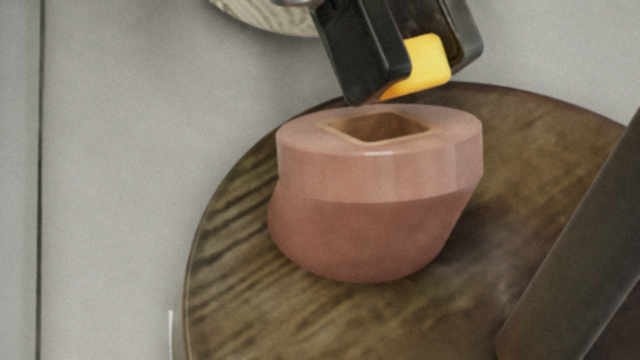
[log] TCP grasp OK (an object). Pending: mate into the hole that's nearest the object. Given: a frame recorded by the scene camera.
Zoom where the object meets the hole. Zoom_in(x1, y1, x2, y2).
zoom_in(250, 0, 580, 330)
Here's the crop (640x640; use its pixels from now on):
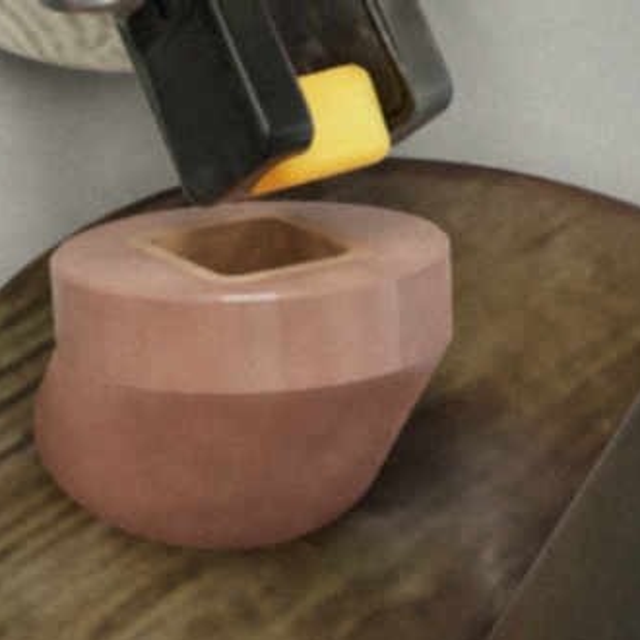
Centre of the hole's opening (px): (249, 245)
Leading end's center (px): (309, 181)
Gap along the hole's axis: 8 mm
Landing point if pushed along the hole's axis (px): (311, 248)
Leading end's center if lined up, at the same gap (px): (246, 179)
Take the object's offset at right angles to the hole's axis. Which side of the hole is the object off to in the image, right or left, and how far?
Right, 7 mm
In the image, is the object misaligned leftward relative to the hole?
No
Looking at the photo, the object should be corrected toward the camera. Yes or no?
No
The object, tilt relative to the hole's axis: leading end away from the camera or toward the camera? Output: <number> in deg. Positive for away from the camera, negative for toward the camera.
-11
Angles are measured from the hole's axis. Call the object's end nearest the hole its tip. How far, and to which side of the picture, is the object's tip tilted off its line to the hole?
13° to the right
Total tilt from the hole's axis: 16 degrees
